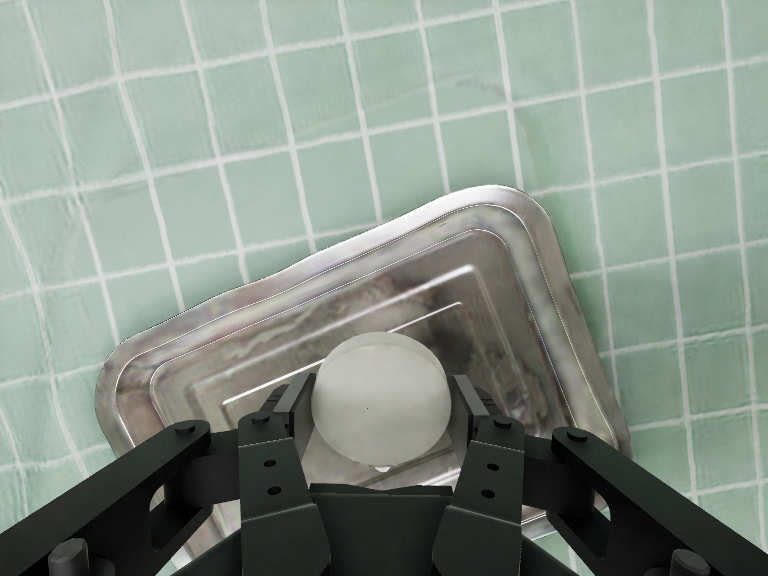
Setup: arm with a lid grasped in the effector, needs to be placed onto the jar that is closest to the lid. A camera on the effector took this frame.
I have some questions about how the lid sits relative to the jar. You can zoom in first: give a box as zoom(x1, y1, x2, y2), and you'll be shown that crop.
zoom(220, 230, 540, 550)
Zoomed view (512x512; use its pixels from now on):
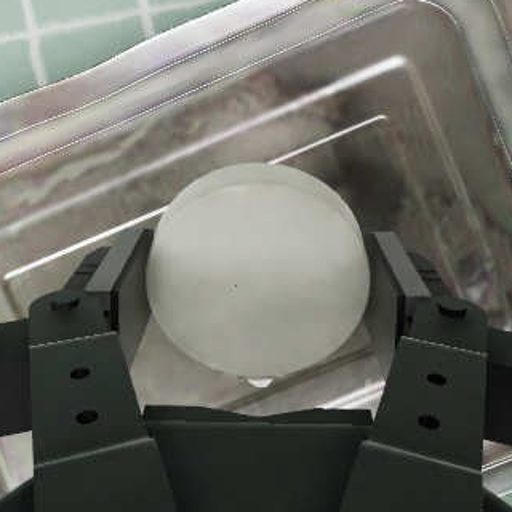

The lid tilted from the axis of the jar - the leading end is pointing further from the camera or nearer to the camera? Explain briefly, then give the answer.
Leading end at (258, 258)
10 mm back along its center line: (257, 282)
If it were straight, that would be at (258, 275)
The difference has a component of 7.7 px further from the camera
At about 4.05 px/mm, that's 7.7 / 4.05 = 1.9 mm
Its tail end leans asin(1.9 / 10) = 11° that way, so its leading end points nearer to the camera
Final answer: Nearer

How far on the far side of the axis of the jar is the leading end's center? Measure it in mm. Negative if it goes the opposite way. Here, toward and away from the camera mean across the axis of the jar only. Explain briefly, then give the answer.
Leading end at (258, 258), jar at (256, 303)
Gap along the axis ≈ 13.4 mm
Pushed straight on, it lands at (257, 239)
Its miss has a component of 63.1 px nearer to the camera
Scale that way ≈ 3.47 px/mm
Offset = 63.1 / 3.47 = 18.2 mm
Final answer: -18.2

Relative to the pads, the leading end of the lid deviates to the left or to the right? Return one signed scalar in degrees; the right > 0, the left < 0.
0

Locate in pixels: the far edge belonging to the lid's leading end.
(260, 346)

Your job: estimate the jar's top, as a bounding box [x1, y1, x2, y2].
[174, 224, 337, 379]

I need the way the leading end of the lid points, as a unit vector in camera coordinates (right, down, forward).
[0.00, -0.30, 0.95]

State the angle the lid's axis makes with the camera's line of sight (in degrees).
33°

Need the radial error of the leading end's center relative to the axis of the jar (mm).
18.2 mm
